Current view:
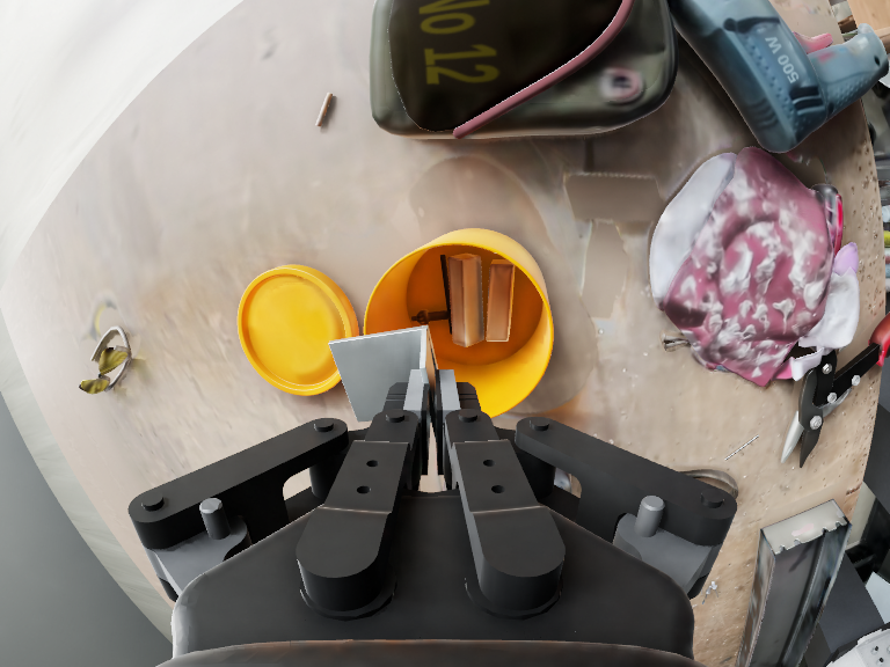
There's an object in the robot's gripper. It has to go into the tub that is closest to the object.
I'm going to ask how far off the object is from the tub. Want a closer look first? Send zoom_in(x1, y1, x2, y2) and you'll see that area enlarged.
zoom_in(290, 140, 690, 540)
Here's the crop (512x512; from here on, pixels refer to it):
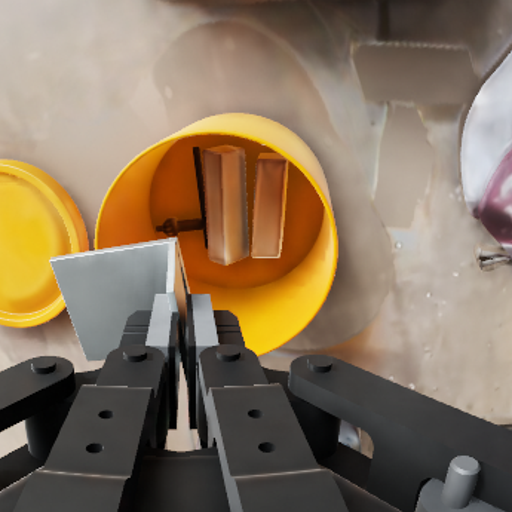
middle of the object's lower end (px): (128, 303)
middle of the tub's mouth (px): (212, 254)
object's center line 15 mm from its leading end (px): (123, 327)
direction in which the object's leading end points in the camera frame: [-0.01, -0.39, 0.92]
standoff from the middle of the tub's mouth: 80.3 mm
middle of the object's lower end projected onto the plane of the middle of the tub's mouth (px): (184, 228)
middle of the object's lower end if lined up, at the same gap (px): (169, 339)
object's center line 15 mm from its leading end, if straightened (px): (112, 324)

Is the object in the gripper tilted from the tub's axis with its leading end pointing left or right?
left

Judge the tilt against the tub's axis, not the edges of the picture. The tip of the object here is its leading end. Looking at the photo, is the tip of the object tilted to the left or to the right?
To the left.

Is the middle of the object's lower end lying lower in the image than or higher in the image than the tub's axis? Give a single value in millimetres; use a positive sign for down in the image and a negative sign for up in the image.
-11.8

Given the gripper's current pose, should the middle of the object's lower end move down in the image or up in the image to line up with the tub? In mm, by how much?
11.8 mm down

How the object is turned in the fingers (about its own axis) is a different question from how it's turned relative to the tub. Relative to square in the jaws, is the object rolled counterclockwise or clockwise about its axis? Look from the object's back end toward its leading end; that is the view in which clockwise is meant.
counterclockwise

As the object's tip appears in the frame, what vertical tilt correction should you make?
Tip tilted down

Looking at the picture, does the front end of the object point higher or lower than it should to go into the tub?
higher
